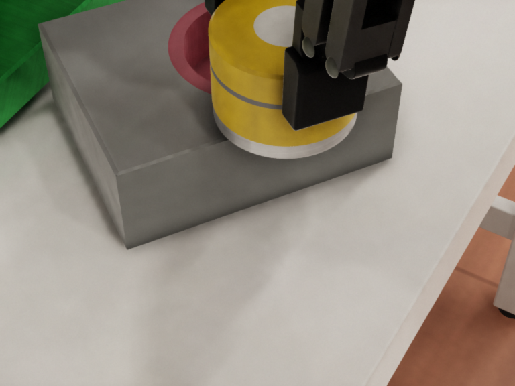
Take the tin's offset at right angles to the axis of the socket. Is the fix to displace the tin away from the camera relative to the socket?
Yes
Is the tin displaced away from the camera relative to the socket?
No
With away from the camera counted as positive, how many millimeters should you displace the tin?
31.8 mm
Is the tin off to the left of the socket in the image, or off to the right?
It's off to the right.
